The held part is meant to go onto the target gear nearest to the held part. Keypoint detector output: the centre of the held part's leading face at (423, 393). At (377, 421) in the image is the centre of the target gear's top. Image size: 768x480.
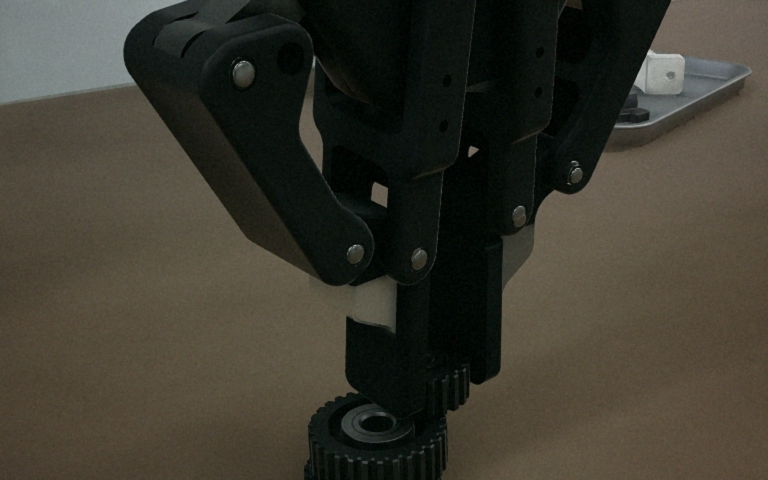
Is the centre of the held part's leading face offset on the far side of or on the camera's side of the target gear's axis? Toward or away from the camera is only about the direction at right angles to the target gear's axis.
Far side
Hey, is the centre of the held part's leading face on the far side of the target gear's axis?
Yes
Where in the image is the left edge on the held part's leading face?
(377, 394)
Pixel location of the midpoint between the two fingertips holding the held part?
(421, 378)
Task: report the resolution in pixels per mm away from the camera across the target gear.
2.3
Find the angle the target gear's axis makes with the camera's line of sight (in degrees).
58
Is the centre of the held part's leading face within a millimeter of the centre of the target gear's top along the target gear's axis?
Yes
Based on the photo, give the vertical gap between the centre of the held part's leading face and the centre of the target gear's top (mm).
0.5
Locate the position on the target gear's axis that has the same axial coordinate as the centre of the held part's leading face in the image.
(377, 419)
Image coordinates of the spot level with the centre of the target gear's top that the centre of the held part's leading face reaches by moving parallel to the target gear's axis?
(423, 395)
